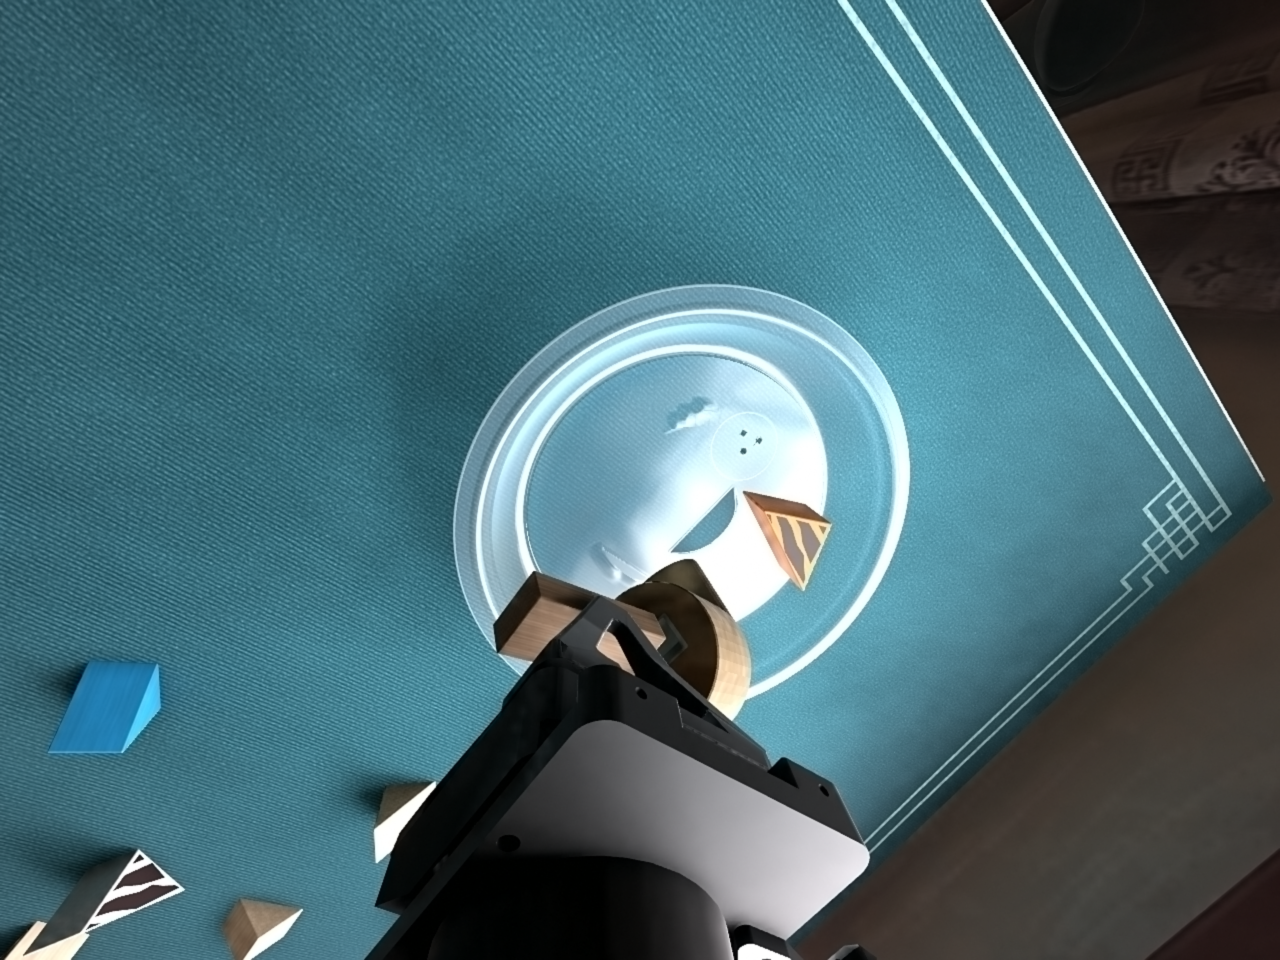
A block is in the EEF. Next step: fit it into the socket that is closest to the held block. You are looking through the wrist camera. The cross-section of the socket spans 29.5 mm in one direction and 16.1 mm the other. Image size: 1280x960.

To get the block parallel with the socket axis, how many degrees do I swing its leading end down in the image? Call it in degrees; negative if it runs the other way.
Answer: -1
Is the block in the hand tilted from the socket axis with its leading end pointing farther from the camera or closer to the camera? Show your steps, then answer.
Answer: Leading end at (640, 649)
50 mm back along its center line: (537, 617)
If it were straight, that would be at (565, 628)
The difference has a component of 35.2 px farther from the camera
At about 2.2 px/mm, that's 35.2 / 2.2 = 16.0 mm
Its back end leans asin(16.0 / 50) = 19° that way, so its leading end points closer to the camera
So: closer
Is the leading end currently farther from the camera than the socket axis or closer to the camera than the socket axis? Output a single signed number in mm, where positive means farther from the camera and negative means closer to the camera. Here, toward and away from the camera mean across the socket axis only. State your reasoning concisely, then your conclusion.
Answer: Leading end at (640, 649), socket at (648, 655)
Gap along the axis ≈ 6.8 mm
Pushed straight in, it lands at (648, 651)
Its miss has a component of 0.5 px farther from the camera
Scale that way ≈ 2.08 px/mm
Offset = 0.5 / 2.08 = 0.2 mm
So: 0.2
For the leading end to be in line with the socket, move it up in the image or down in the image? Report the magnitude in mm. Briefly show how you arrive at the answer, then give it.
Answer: Leading end at (640, 649), socket at (648, 655)
Gap along the axis ≈ 6.8 mm
Pushed straight in, it lands at (648, 651)
Its miss has a component of 4.0 px up in the image
Scale that way ≈ 2.51 px/mm
Offset = 4.0 / 2.51 = 1.6 mm
So: 1.6 mm down
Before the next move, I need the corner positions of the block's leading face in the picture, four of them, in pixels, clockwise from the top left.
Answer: (654, 613), (667, 638), (626, 686), (616, 659)
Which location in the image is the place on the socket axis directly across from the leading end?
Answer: (640, 653)
